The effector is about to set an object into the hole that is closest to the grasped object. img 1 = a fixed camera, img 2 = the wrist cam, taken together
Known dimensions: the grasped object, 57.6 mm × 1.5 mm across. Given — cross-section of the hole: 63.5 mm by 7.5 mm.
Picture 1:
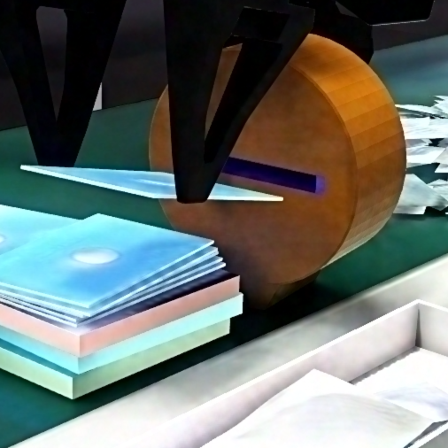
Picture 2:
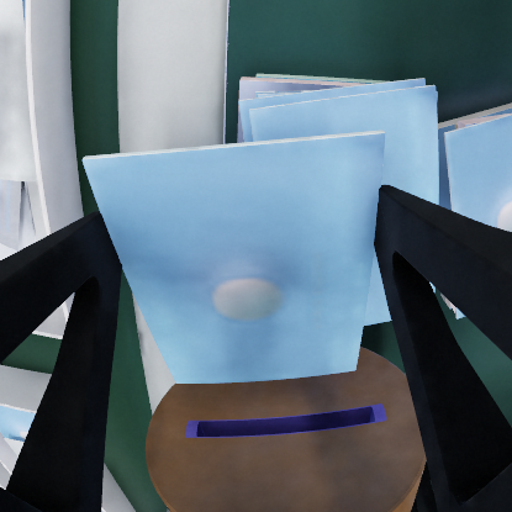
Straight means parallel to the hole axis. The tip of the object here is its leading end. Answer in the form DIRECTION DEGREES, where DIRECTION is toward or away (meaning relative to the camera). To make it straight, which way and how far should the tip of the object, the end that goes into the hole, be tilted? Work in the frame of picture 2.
toward 15

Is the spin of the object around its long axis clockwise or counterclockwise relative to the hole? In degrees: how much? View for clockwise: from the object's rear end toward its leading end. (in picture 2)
1 degree counterclockwise

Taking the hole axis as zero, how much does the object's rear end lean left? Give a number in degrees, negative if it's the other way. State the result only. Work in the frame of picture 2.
-1

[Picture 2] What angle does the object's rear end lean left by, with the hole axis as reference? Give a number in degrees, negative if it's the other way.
-1
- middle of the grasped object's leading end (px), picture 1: (222, 186)
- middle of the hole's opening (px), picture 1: (249, 169)
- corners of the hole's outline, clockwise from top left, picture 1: (185, 147), (316, 175), (315, 193), (185, 164)
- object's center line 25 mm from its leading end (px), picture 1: (186, 185)
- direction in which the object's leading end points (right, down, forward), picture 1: [0.42, -0.05, 0.91]
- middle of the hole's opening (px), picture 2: (285, 425)
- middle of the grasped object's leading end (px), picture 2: (265, 379)
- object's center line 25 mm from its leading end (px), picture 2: (258, 338)
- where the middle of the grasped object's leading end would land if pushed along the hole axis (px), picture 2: (274, 426)
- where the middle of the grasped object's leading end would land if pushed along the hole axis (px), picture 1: (257, 171)

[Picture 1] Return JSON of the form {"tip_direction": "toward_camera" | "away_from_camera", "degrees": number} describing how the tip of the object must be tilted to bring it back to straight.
{"tip_direction": "toward_camera", "degrees": 6}
